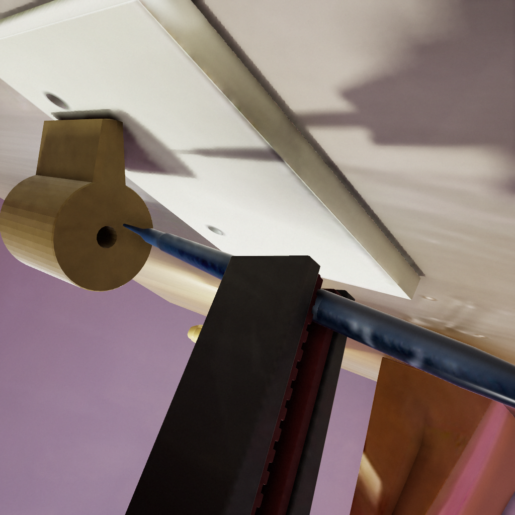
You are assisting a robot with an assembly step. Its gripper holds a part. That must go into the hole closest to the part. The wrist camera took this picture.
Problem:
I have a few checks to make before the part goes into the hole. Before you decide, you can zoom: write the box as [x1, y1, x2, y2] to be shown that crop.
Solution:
[80, 170, 200, 290]
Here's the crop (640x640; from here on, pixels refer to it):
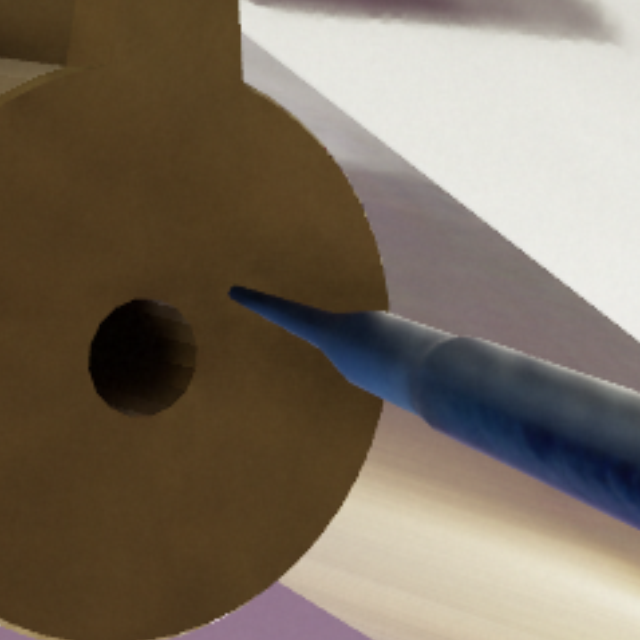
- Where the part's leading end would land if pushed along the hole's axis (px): [220, 289]
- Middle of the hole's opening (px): [143, 357]
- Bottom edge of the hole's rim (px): [128, 416]
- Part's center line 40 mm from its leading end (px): [592, 440]
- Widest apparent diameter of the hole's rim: 120 px
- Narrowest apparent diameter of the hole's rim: 106 px
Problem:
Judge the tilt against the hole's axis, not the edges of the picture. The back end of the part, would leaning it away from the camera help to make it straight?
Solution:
Yes
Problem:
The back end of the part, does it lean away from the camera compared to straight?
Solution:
No
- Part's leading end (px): [235, 292]
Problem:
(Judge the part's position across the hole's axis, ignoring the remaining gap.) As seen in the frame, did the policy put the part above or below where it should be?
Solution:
Above
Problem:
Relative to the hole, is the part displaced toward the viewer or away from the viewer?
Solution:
Away from the viewer
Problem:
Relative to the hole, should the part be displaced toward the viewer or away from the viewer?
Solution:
Toward the viewer
